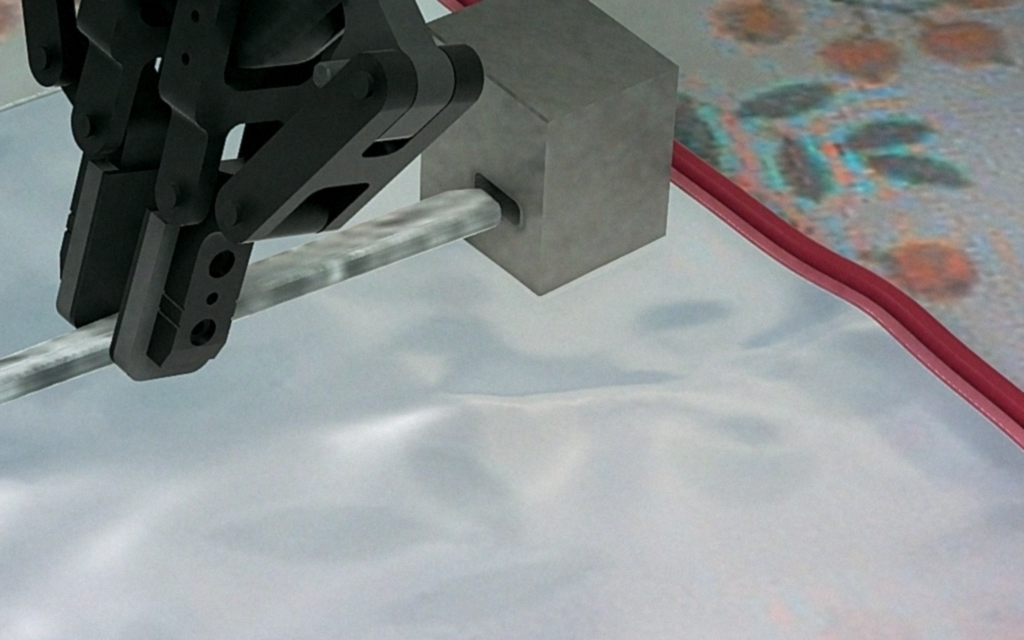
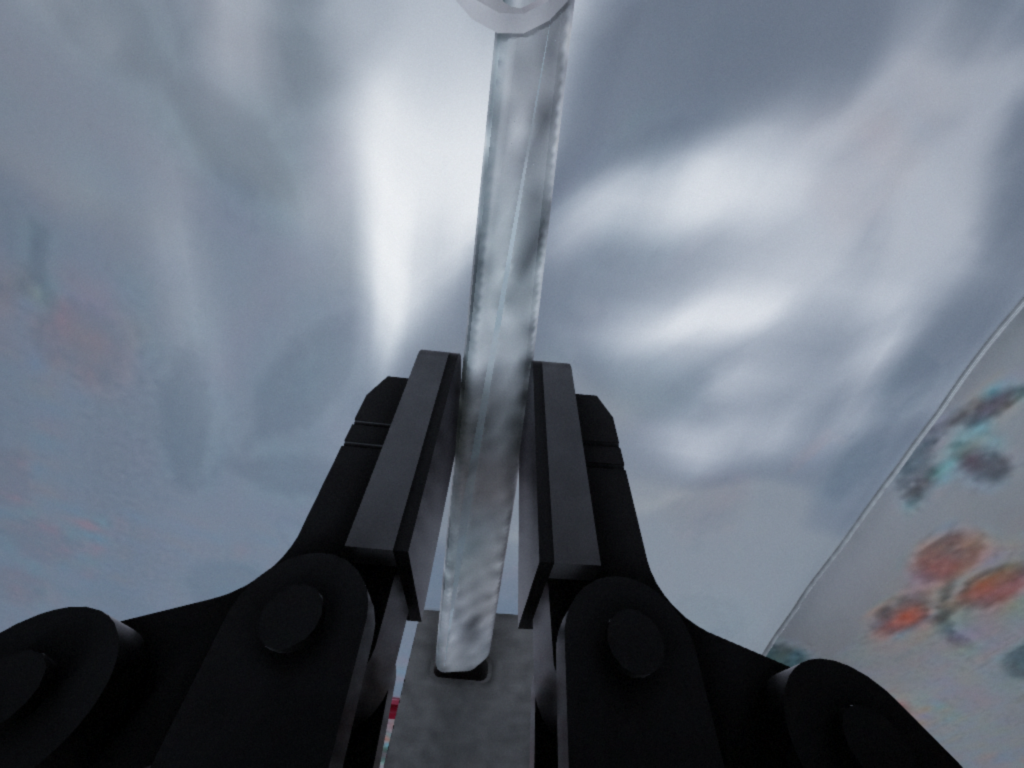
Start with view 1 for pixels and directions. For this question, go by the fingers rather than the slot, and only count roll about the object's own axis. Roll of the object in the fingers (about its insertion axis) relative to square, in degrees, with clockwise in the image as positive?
-14.6°
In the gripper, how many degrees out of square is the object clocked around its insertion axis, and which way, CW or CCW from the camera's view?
14.6° CCW
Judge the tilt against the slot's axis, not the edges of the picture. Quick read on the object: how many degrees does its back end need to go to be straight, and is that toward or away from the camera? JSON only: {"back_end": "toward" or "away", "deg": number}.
{"back_end": "away", "deg": 3.2}
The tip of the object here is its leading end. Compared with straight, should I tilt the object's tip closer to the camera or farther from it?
Closer to the camera.
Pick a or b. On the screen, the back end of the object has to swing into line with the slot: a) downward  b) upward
a
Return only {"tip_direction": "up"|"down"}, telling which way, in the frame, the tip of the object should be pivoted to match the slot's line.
{"tip_direction": "up"}
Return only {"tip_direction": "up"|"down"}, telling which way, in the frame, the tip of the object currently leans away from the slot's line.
{"tip_direction": "down"}
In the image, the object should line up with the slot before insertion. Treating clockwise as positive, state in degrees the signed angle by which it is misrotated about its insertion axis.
-14.9°
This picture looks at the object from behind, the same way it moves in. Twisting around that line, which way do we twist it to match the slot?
Clockwise.
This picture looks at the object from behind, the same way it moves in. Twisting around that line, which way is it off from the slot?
Counterclockwise.
